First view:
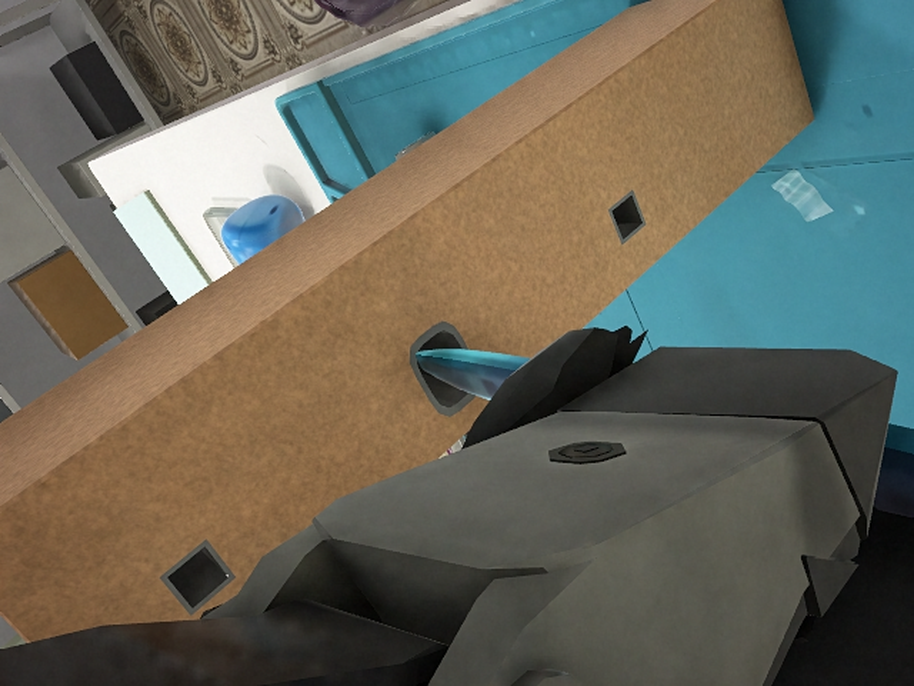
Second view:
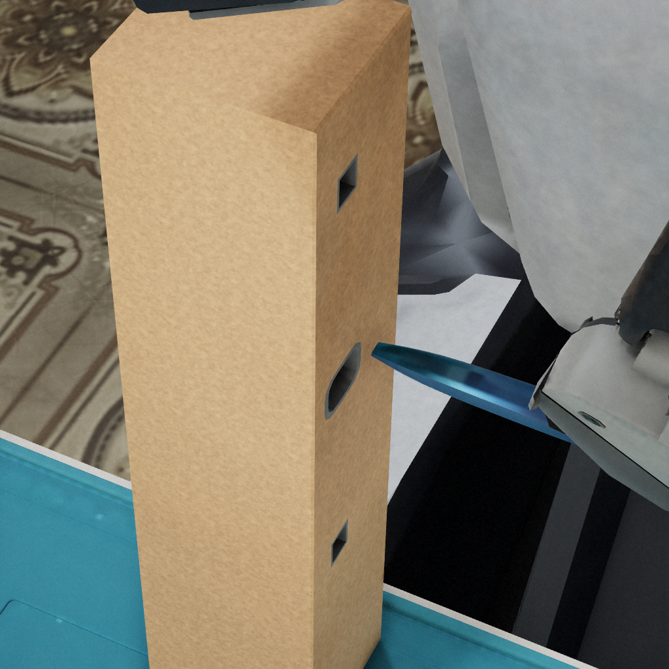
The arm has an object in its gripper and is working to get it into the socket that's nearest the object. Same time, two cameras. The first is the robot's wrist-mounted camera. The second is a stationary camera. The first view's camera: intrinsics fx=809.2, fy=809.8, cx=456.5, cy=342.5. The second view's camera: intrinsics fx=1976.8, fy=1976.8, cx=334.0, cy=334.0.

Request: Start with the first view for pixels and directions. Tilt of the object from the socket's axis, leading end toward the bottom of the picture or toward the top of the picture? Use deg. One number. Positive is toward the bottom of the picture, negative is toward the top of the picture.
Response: -1
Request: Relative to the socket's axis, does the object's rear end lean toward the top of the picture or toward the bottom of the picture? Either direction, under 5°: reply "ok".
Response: ok
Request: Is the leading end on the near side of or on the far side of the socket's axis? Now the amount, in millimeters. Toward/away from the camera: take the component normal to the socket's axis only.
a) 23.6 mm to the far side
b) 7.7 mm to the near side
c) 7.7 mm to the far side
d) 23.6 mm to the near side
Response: b
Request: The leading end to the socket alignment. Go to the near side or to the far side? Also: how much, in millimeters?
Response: Far side, 7.7 mm
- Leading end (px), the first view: [421, 361]
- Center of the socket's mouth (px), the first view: [446, 369]
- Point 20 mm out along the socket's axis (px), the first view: [521, 385]
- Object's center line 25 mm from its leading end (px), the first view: [520, 383]
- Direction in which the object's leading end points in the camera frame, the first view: [-0.57, -0.10, 0.81]
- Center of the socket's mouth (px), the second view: [343, 380]
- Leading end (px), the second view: [375, 349]
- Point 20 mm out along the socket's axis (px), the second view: [438, 416]
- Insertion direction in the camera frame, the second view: [-0.90, -0.33, 0.30]
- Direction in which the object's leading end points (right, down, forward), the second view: [-0.90, -0.33, 0.31]
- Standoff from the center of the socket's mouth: 3.8 mm
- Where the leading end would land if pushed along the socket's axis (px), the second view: [357, 342]
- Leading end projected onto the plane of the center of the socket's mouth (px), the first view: [409, 358]
